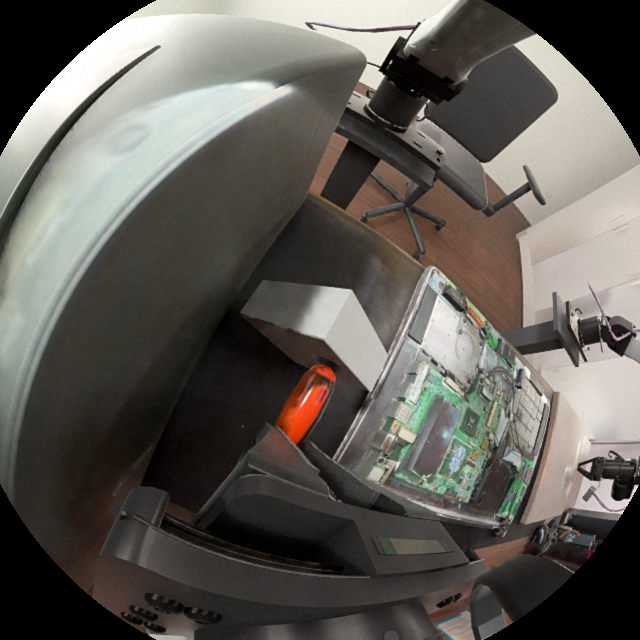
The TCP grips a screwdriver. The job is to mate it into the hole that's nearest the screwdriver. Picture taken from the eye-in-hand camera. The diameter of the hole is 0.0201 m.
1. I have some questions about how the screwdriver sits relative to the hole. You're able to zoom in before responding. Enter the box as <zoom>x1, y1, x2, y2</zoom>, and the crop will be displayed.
<zoom>240, 320, 390, 470</zoom>
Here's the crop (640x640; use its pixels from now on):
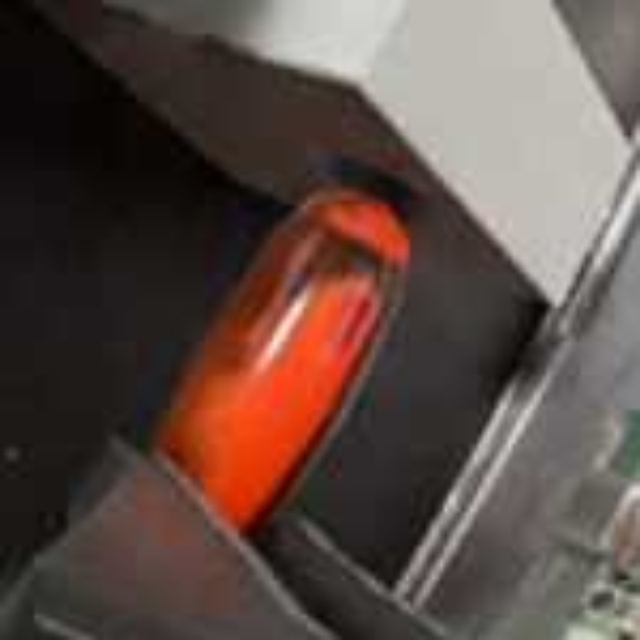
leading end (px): (371, 202)
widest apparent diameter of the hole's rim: 159 px
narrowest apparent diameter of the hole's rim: 33 px
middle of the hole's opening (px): (379, 190)
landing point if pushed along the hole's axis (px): (380, 186)
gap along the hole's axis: 2.3 mm
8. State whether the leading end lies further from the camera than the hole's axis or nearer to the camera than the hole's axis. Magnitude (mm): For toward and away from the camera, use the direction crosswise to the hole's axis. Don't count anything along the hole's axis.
Can't tell exactly from this view: somewhere between 12.0 mm nearer and 0.0 mm. I'd look again from closer, or from another side.
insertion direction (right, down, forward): [0.48, -0.81, 0.34]
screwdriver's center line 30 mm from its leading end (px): (252, 415)
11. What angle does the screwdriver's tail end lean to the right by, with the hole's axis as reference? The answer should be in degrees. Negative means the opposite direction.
0
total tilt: 0°
